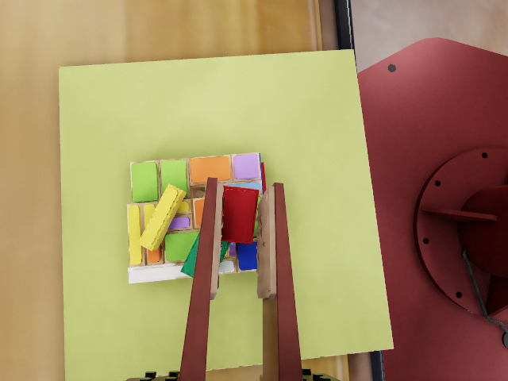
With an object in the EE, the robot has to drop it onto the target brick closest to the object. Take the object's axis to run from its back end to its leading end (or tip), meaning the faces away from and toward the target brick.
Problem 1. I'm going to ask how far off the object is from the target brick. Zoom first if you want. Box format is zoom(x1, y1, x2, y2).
zoom(110, 130, 320, 340)
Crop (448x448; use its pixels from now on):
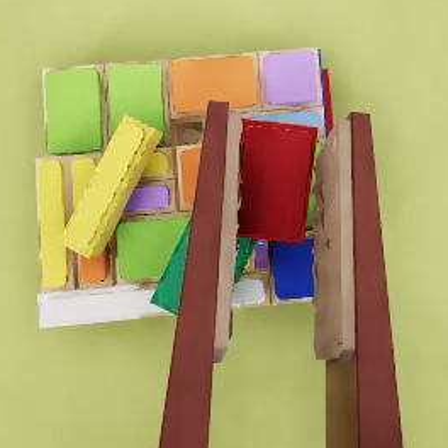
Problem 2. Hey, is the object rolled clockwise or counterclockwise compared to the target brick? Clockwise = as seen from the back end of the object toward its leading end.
Counterclockwise
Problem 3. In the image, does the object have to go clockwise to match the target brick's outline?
Yes.
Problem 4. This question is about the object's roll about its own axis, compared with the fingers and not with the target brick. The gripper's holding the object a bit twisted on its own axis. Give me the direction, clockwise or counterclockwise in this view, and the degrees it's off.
Clockwise, 2.3°
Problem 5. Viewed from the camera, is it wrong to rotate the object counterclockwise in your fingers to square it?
No
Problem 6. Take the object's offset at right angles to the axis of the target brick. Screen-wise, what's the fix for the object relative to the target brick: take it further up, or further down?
Take it further down on the screen.
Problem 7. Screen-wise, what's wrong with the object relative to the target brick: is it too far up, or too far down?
It's too far up on the screen.
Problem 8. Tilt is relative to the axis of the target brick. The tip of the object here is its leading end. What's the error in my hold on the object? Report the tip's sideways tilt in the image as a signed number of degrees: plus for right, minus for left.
-5.8°
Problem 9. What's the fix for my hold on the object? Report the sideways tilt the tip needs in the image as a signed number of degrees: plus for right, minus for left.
5.8°
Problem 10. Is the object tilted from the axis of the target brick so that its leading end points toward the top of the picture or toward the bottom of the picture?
Up
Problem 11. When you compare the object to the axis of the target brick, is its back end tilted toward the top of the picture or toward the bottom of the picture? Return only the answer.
Down
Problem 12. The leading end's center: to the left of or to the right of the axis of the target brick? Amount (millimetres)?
Right, 12.3 mm
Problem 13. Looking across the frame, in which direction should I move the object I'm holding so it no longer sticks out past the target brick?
To the left.
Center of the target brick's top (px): (212, 251)
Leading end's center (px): (268, 175)
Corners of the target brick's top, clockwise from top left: (214, 177), (270, 203), (211, 328), (153, 301)
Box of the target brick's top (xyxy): [153, 177, 270, 328]
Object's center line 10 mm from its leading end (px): (272, 182)
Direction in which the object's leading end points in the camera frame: [-0.14, -0.06, 0.99]
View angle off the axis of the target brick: 7.5°
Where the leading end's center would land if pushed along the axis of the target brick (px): (268, 176)
